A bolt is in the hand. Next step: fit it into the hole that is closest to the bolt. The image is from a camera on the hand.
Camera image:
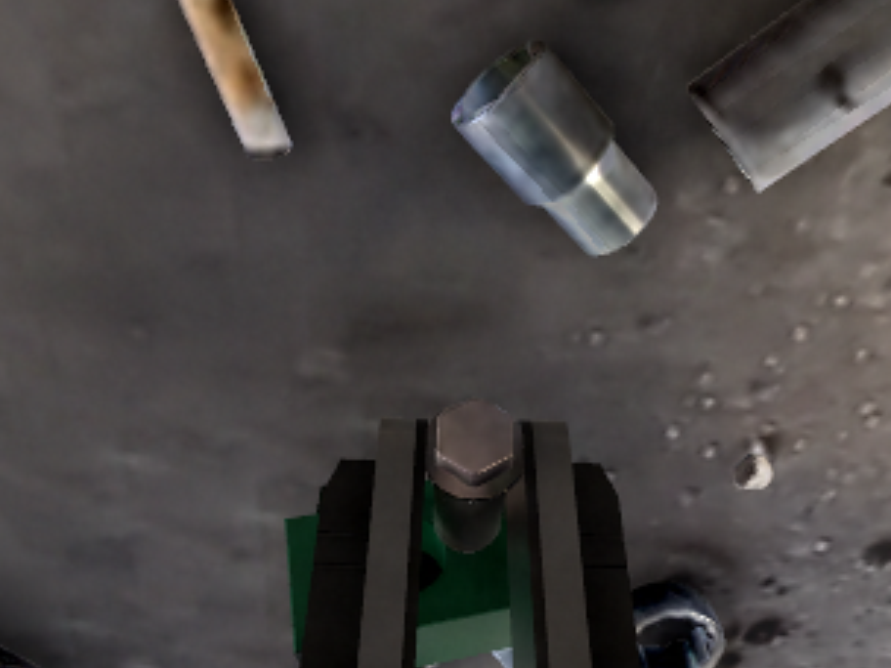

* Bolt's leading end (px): [467, 519]
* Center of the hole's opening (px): [409, 554]
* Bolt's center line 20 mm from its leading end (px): [472, 466]
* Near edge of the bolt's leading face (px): [467, 554]
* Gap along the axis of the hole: 14 mm
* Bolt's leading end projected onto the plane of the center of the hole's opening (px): [464, 546]
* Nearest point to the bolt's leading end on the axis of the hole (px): [407, 528]
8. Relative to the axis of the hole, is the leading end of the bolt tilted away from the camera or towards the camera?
Towards
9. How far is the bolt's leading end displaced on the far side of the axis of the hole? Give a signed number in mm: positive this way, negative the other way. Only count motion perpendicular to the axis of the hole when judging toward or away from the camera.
1
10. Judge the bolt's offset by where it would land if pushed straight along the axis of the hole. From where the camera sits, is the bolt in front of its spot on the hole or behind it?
behind
